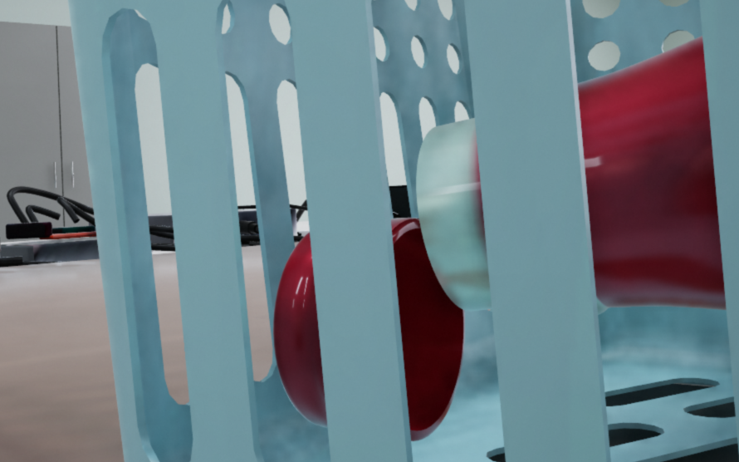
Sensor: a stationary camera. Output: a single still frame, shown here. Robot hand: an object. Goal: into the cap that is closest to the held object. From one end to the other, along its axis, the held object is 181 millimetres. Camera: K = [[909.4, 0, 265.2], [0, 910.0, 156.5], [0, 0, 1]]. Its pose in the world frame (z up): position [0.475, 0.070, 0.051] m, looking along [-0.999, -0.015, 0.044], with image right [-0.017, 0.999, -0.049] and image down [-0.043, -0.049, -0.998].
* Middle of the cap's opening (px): (421, 327)
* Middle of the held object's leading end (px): (458, 217)
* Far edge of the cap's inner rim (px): (463, 323)
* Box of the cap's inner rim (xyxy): [372, 229, 462, 430]
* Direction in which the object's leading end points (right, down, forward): [-0.82, 0.19, 0.54]
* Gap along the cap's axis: 3.1 mm
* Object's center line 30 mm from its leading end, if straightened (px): (665, 210)
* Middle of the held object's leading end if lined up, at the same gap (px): (440, 328)
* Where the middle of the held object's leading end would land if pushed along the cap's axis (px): (439, 217)

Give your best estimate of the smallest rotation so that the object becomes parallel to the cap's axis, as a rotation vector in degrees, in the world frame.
[-6, 4, -3]

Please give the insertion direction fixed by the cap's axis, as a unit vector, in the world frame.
[-0.58, -0.81, 0.00]

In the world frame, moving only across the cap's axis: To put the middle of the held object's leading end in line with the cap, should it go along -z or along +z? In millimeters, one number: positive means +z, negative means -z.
-15.9

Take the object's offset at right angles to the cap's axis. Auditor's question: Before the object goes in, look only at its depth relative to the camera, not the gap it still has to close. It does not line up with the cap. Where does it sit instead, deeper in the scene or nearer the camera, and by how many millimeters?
Deeper in the scene, 6.8 mm

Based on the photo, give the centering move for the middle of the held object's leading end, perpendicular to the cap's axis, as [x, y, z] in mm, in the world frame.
[6.8, -4.8, -15.9]

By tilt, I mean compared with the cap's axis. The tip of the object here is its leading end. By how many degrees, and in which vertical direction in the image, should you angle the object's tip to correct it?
7° up

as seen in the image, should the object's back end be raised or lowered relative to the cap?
it should be lowered.

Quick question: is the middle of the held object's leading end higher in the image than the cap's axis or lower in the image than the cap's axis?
Higher

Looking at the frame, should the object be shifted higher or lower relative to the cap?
Lower

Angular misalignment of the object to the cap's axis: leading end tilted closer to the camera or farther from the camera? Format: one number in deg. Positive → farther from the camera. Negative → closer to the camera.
-2

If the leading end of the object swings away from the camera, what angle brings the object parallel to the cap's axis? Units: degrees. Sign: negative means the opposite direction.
2
